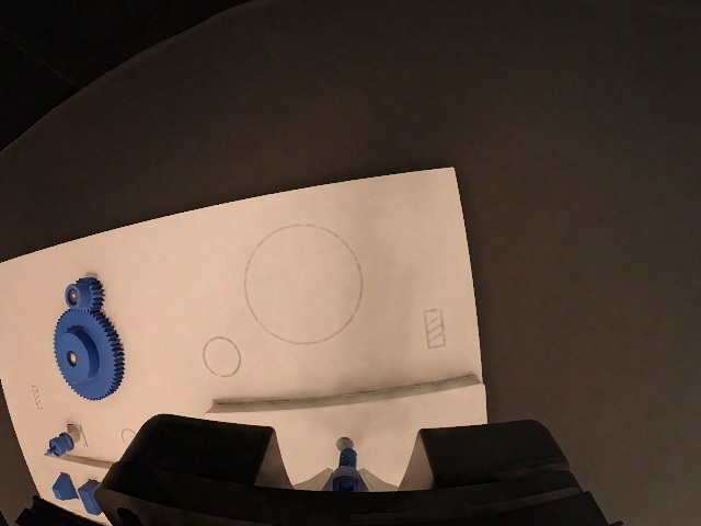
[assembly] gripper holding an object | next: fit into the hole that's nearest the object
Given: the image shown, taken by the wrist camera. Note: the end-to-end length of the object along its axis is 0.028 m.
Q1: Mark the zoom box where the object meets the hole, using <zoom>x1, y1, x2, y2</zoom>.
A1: <zoom>300, 400, 410, 510</zoom>
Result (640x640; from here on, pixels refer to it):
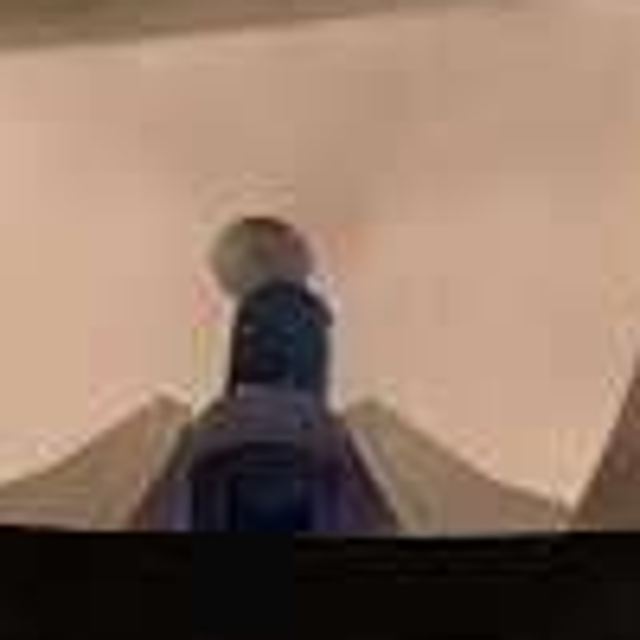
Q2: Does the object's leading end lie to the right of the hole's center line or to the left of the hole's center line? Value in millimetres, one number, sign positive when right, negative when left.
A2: 3
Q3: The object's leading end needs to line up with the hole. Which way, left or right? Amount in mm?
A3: left, 3 mm
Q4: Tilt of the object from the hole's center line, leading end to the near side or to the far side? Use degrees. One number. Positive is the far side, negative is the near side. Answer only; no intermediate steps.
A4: -1
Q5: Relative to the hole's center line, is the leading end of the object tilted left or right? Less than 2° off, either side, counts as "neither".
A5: neither
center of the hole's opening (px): (259, 261)
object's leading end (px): (282, 318)
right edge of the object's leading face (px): (332, 324)
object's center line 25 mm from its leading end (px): (264, 483)
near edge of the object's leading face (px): (288, 277)
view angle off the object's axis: 31°
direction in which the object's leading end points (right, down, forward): [0.05, -0.02, 1.00]
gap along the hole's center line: 9 mm
